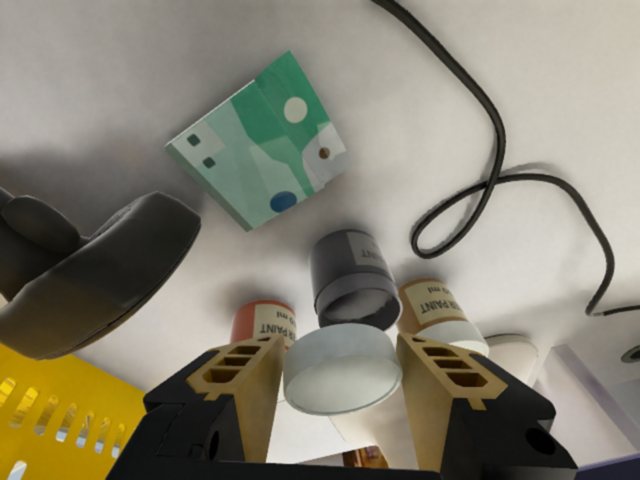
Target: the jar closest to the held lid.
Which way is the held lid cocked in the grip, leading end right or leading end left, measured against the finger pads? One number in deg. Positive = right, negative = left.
-10

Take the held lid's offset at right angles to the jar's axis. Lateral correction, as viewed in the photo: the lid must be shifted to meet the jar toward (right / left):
Right

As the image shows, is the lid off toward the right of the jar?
No

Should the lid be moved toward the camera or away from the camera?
away from the camera

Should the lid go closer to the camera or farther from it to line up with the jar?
Farther

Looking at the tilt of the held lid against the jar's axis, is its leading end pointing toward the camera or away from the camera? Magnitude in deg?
Away, 2 degrees

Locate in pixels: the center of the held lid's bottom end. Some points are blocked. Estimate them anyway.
[338, 357]

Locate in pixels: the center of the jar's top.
[360, 316]

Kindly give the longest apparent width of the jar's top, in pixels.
86 px

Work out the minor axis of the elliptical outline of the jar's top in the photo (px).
52 px

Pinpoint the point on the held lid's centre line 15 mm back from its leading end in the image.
[344, 388]

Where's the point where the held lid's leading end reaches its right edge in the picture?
[392, 345]

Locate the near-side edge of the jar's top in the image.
[355, 288]

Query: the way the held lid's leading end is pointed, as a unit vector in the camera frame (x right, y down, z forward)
[-0.12, -0.59, 0.80]

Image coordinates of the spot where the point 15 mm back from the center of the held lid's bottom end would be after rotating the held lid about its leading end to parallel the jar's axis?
[344, 388]

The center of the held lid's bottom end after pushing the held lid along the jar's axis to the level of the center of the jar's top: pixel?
[331, 317]
